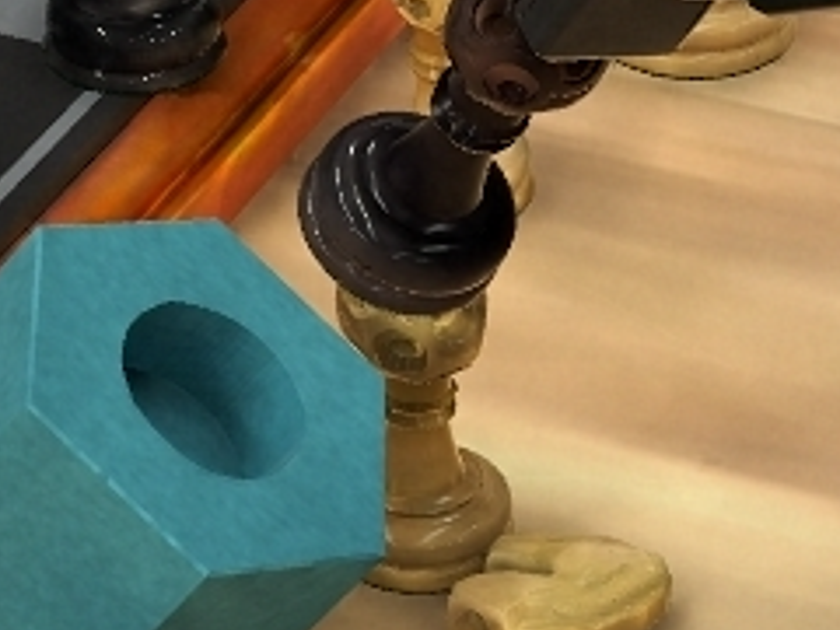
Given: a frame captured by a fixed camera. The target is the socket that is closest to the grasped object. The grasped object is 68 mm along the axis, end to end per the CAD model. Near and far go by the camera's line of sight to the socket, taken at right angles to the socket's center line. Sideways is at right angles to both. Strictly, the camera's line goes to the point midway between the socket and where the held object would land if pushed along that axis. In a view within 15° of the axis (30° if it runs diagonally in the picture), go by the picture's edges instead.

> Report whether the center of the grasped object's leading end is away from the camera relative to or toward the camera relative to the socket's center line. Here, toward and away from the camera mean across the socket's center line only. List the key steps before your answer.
Leading end at (395, 229), socket at (214, 389)
Gap along the axis ≈ 47.7 mm
Pushed straight in, it lands at (200, 433)
Its miss has a component of 41.1 px toward the camera
Scale that way ≈ 4.74 px/mm
Offset = 41.1 / 4.74 = 8.7 mm
Answer: Toward

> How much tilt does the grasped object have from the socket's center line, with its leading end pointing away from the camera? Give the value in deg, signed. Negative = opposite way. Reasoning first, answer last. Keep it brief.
If it were straight, the grasped object would be seen about 53° from end-on
It's seen about 43° from end-on
Its rear end leans 53 - 43 = 10° toward the camera, so its leading end points away from the camera
Answer: 10

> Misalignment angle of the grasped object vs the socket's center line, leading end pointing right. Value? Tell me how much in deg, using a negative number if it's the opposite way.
7

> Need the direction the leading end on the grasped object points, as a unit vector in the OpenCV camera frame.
[-0.40, 0.56, 0.73]
